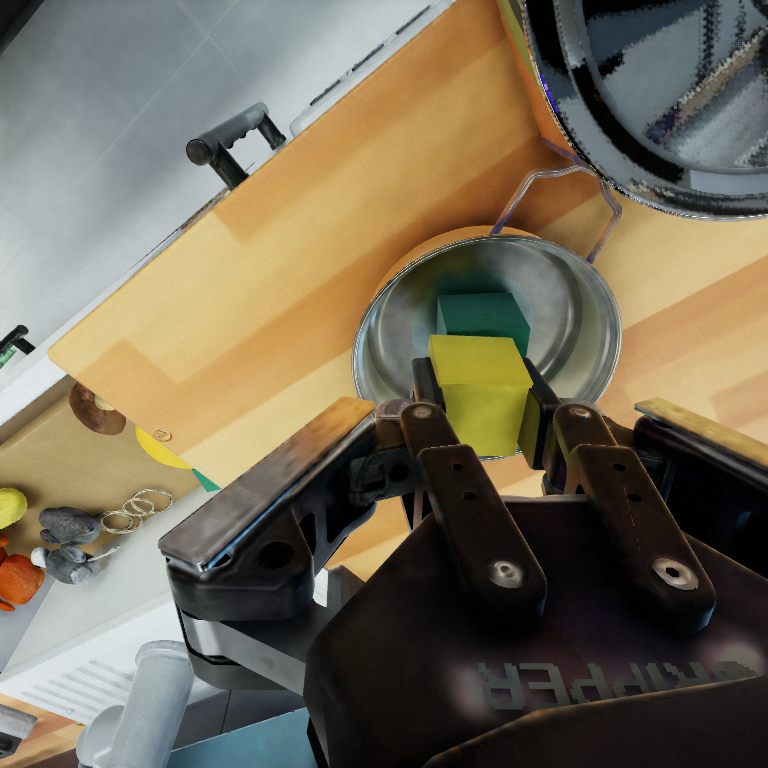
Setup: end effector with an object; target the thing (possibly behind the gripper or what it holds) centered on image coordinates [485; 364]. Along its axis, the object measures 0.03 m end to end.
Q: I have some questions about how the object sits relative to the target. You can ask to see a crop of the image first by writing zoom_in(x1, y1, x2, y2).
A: zoom_in(380, 290, 590, 500)
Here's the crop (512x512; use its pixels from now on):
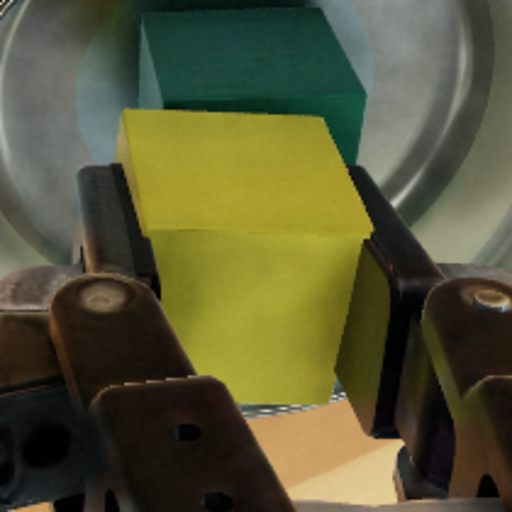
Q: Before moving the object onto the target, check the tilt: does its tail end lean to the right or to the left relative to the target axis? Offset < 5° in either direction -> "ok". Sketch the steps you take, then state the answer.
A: Leading end at x=206, y=194
20 mm back along its center line: x=229, y=278
If it were straight, that would be at x=229, y=277
The difference has a component of 0.3 px to the right
At about 7.5 px/mm, that's 0.3 / 7.5 = 0.0 mm
Its tail end leans asin(0.0 / 20) = 0° that way
=> ok
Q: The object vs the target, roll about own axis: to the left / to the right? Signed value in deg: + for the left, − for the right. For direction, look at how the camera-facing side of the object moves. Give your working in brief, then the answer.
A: Across its leading end, its midline runs from x=110, y=191 to x=302, y=198
Matched to the target, that would run from x=109, y=199 to x=304, y=190
So it's rolled about 6° to the right
=> -6
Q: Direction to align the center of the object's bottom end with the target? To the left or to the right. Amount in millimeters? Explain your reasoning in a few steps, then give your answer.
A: Leading end at x=206, y=194, target at x=257, y=182
Gap along the axis ≈ 3.6 mm
Pushed straight on, it lands at x=203, y=181
Its miss has a component of 51.4 px to the left
Scale that way ≈ 6.72 px/mm
Offset = 51.4 / 6.72 = 7.6 mm
=> 7.6 mm right
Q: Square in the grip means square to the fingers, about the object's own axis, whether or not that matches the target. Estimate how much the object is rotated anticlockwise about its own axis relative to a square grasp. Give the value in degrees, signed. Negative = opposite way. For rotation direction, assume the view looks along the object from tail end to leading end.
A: -3
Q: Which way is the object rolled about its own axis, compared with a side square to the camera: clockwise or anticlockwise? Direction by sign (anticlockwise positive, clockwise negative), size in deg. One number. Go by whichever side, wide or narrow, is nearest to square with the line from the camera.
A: -21
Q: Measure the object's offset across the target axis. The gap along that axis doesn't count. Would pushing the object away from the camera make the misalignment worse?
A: No
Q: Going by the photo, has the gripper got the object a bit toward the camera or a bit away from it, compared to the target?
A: A bit toward the camera, 3.0 mm.
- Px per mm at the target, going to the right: 6.7
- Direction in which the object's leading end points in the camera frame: [-0.02, -0.59, 0.81]
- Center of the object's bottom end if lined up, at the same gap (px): x=261, y=195
